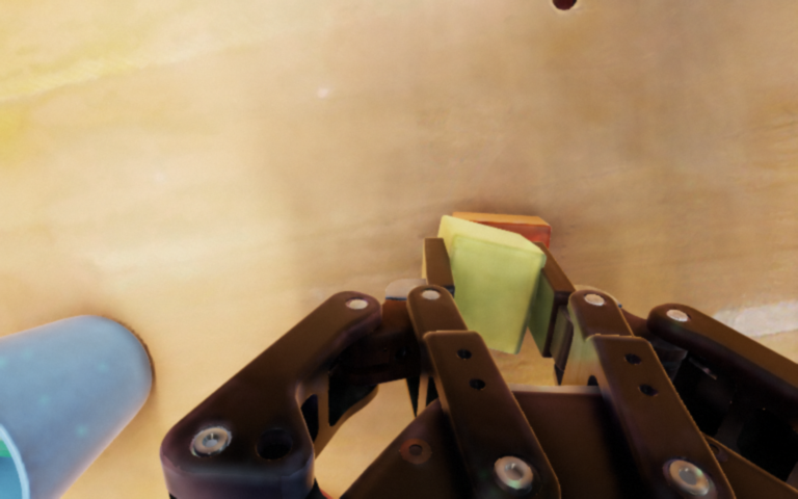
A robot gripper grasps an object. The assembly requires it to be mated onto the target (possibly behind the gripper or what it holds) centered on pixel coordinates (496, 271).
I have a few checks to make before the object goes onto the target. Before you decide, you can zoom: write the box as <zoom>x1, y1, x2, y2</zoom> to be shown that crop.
<zoom>380, 160, 630, 410</zoom>
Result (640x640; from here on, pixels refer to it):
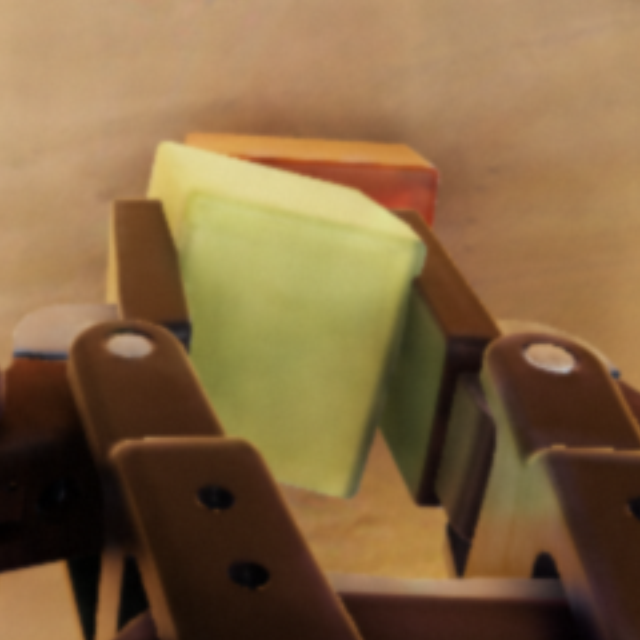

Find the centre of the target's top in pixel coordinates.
(297, 285)

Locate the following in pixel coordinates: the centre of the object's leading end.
(234, 274)

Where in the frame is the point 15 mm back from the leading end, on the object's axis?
(241, 306)

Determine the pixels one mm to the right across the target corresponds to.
7.0

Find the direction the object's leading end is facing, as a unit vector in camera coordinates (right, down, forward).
[0.08, -0.25, 0.97]

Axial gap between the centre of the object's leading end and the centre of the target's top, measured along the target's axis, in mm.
Can't tell exactly from nearly end-on: about 2 to 22 mm. A side view would help.

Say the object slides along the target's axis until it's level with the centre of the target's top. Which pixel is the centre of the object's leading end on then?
(233, 267)

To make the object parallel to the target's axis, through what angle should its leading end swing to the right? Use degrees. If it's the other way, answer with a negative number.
1

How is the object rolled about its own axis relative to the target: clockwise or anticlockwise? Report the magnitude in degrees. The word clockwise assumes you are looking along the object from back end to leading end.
9 deg clockwise

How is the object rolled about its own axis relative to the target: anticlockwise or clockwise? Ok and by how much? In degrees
9 deg clockwise

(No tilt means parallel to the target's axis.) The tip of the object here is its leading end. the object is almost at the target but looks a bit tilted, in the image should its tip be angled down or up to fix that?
its tip should be angled down.

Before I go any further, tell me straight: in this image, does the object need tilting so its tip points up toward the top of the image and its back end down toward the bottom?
No

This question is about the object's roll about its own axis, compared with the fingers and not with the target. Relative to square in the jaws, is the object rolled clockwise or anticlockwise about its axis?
clockwise

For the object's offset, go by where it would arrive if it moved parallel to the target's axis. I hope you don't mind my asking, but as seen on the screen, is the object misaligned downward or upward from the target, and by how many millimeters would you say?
Upward, 2.6 mm

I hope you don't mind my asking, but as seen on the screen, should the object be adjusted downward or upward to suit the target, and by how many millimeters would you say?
Downward, 2.6 mm
